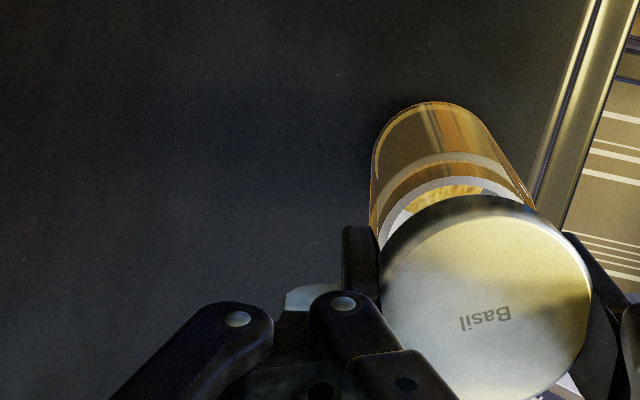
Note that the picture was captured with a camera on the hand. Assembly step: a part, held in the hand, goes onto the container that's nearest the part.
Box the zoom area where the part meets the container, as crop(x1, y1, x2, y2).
crop(270, 70, 600, 400)
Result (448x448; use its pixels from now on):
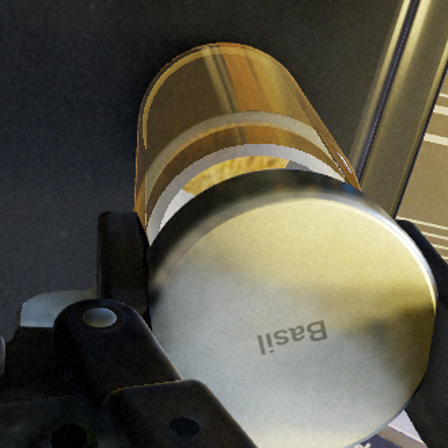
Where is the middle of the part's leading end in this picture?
[273, 299]
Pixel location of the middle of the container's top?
[248, 225]
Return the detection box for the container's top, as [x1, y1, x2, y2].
[138, 118, 361, 323]
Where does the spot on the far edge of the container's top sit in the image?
[275, 321]
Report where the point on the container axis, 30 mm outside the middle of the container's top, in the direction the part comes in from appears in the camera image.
[267, 295]
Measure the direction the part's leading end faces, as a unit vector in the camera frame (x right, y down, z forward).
[0.00, -0.29, 0.96]
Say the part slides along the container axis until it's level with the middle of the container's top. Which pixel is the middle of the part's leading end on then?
[254, 232]
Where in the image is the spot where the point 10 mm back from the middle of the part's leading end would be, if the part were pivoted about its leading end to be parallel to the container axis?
[281, 329]
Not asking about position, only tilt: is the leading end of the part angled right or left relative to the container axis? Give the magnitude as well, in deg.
4.9° left
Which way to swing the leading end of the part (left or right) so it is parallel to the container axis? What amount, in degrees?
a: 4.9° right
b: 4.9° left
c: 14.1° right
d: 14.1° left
a
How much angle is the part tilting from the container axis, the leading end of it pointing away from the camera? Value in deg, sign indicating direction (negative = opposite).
0.4
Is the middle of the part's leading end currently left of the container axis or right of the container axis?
Right
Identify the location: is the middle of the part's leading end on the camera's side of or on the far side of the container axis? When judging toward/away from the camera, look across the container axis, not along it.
Far side
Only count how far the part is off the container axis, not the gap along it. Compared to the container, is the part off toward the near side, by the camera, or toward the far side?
Toward the far side, 1.8 mm.
